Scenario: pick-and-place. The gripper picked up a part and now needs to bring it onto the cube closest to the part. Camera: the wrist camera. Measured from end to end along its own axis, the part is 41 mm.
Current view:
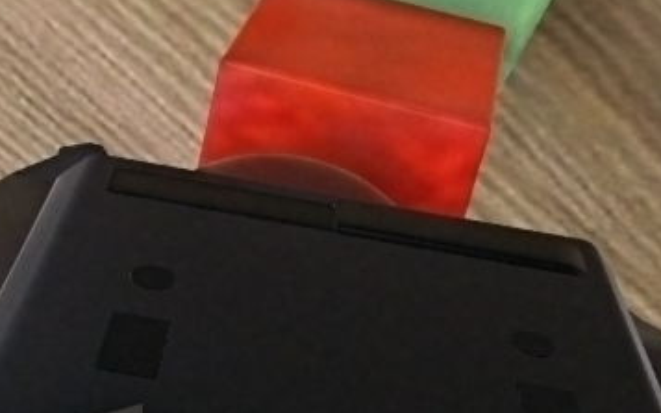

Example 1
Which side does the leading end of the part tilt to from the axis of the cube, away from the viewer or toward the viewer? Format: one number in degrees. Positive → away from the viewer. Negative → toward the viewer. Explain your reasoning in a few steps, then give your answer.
Leading end at (282, 254)
10 mm back along its center line: (270, 328)
If it were straight, that would be at (261, 306)
The difference has a component of 19.4 px away from the viewer
At about 8.52 px/mm, that's 19.4 / 8.52 = 2.3 mm
Its tail end leans asin(2.3 / 10) = 13° that way, so its leading end points toward the viewer
=> -13
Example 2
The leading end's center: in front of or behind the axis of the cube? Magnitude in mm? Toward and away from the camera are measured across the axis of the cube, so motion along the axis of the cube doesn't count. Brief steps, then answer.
Leading end at (282, 254), cube at (325, 214)
Gap along the axis ≈ 9.3 mm
Pushed straight on, it lands at (298, 212)
Its miss has a component of 7.3 px away from the viewer
Scale that way ≈ 8.04 px/mm
Offset = 7.3 / 8.04 = 0.9 mm
=> 0.9 mm behind
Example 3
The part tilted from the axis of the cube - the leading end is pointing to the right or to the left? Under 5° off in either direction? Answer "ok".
Left
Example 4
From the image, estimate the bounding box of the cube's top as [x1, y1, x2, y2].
[169, 51, 500, 363]
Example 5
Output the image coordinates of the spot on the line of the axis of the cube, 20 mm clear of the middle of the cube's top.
(289, 313)
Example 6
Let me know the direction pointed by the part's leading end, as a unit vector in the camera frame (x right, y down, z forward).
[0.12, -0.70, 0.70]
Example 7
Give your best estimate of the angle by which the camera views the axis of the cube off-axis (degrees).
30
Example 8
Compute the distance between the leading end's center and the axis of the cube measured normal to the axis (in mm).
2.9
